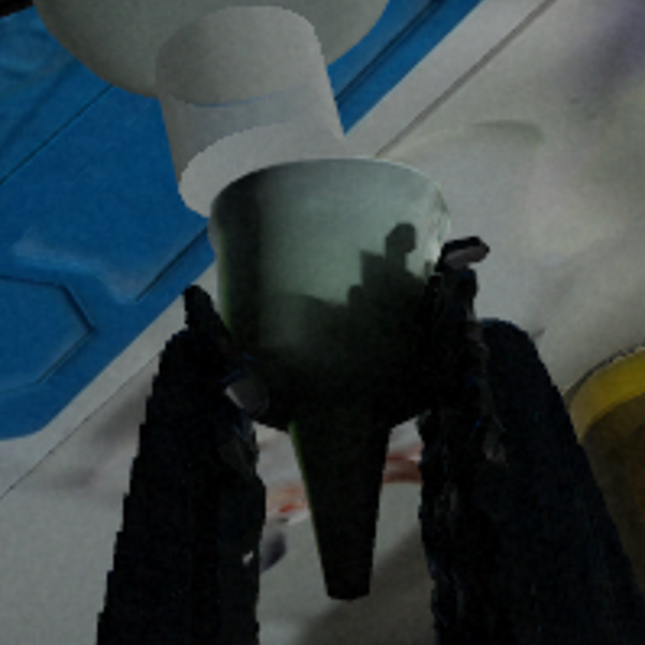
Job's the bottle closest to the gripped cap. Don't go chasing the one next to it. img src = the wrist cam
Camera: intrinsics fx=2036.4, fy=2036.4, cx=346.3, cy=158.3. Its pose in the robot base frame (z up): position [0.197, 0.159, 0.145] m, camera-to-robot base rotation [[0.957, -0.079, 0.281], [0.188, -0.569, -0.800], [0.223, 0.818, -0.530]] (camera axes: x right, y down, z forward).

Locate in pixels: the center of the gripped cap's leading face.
(328, 210)
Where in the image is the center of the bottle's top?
(264, 174)
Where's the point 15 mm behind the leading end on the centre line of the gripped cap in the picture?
(341, 443)
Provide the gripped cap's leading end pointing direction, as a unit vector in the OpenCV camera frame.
[-0.06, -0.89, 0.45]
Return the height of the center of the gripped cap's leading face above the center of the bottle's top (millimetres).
4
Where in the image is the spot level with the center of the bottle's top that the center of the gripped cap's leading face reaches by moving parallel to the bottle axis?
(314, 159)
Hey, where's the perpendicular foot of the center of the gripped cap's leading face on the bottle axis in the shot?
(277, 226)
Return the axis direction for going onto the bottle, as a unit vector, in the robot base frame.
[0.00, 0.00, -1.00]
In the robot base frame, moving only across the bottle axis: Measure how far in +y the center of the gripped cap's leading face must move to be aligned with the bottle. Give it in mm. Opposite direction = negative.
-1
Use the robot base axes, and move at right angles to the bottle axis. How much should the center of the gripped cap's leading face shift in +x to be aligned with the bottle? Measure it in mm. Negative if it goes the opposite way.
-3
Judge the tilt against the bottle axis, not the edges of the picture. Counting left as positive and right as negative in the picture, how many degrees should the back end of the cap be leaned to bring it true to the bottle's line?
-10°
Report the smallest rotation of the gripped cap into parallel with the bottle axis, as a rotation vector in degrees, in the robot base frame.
[-8, 8, 0]
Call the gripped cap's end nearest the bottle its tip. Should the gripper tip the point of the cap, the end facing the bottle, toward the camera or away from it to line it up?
Away from it
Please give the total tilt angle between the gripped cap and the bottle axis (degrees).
11
